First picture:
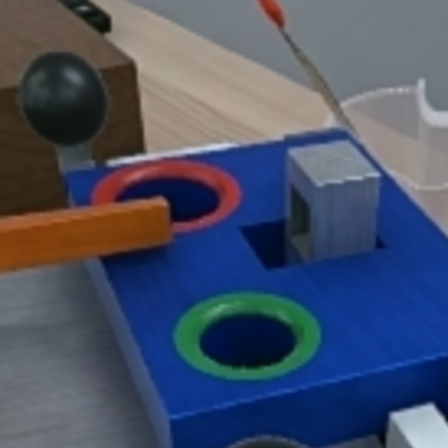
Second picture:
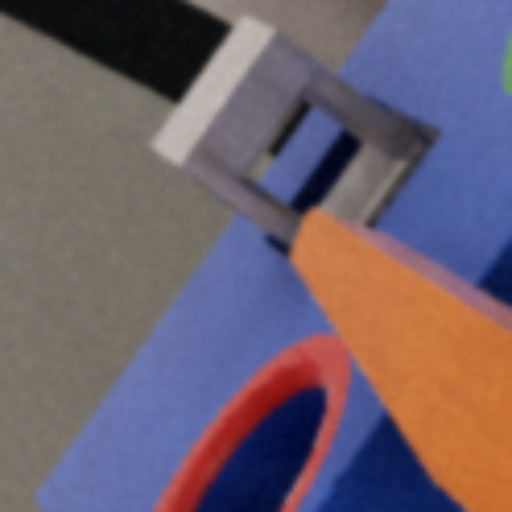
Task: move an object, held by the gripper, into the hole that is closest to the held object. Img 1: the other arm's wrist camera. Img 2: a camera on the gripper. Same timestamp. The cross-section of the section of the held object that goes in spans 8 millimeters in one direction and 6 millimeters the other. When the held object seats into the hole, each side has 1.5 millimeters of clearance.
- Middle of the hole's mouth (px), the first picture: (300, 222)
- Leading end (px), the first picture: (169, 220)
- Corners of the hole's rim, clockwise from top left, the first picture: (292, 185), (309, 208), (308, 259), (291, 236)
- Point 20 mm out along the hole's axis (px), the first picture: (208, 239)
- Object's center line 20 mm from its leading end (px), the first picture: (69, 236)
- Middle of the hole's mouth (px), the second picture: (324, 170)
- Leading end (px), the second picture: (339, 248)
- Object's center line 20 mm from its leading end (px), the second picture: (403, 290)
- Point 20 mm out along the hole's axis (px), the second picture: (379, 205)
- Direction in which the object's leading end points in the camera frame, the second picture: [-0.21, -0.17, 0.96]
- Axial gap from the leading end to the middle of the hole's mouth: 26.5 mm
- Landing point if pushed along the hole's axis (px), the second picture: (271, 197)
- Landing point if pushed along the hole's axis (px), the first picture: (292, 199)
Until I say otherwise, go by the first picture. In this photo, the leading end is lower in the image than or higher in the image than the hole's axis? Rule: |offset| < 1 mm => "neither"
Higher
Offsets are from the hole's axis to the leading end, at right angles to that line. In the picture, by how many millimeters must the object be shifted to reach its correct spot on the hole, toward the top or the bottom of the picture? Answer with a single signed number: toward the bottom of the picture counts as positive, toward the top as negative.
+4.8 mm
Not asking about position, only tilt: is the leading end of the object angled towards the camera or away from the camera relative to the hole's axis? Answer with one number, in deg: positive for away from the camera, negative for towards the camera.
1
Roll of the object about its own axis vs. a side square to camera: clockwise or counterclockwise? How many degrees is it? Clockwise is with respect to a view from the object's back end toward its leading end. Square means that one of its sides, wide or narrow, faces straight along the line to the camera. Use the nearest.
Hard to tell from this view: probably between 31° clockwise and 6° counterclockwise. I'd look again from closer, or from another side.
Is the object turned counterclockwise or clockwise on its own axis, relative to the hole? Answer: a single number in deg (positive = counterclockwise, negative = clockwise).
14
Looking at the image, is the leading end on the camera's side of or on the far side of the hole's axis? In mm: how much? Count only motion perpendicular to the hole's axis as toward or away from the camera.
3.0 mm to the far side
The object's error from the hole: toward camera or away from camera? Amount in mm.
Away from camera, 3.0 mm.
